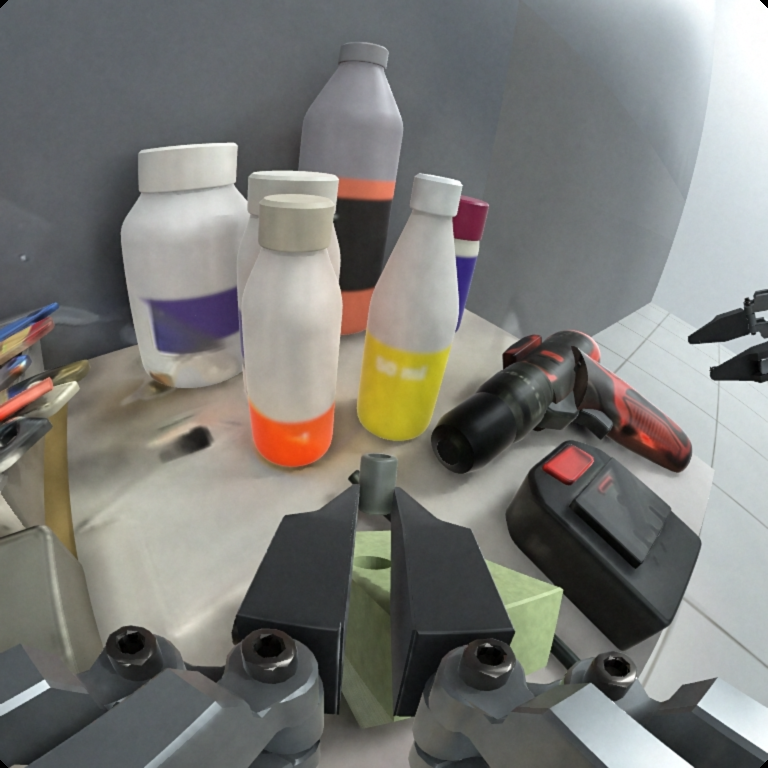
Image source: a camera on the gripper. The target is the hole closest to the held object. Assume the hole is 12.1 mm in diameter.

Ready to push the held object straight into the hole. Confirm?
No. Tilt the held object's tail end 8.6 degrees farther from the camera, pivoting on its leading end. Shift the held object 5.0 mm farther from the camera. Then push it straight in.
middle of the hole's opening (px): (371, 562)
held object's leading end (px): (374, 509)
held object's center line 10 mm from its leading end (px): (378, 473)
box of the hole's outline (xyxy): [349, 555, 393, 569]
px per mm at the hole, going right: 3.6
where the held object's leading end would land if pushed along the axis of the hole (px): (370, 568)
